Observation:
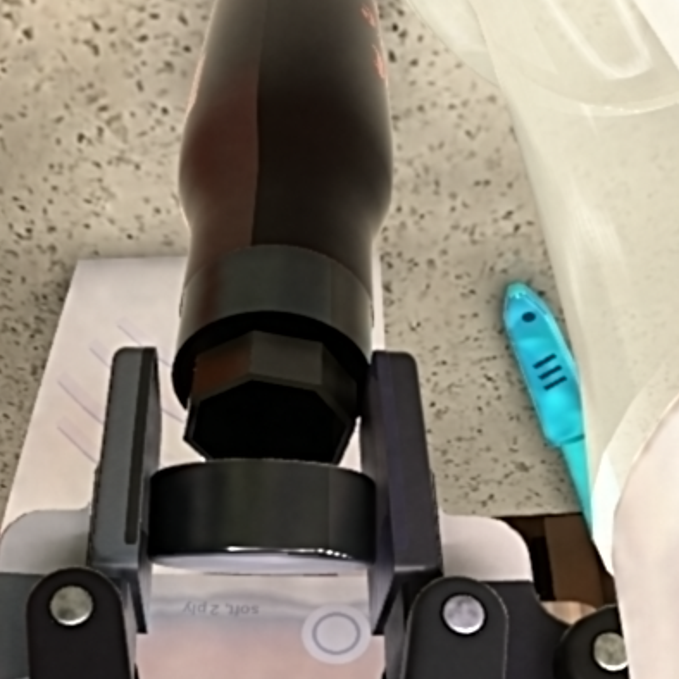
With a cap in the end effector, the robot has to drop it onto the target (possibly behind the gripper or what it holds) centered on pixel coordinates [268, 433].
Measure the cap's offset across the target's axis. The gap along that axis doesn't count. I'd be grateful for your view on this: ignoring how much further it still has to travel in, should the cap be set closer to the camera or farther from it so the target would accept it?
farther
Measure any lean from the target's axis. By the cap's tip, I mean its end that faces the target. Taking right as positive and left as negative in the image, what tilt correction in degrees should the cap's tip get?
3°
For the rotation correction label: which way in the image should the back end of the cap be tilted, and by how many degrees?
Left, 3°
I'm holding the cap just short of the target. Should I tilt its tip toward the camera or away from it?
Away from the camera.
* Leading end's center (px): (262, 479)
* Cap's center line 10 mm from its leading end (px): (260, 549)
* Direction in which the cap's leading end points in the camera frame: [0.03, -0.96, 0.27]
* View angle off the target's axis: 51°
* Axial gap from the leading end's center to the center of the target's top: 11.0 mm
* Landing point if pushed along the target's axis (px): (266, 420)
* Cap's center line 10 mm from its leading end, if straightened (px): (258, 538)
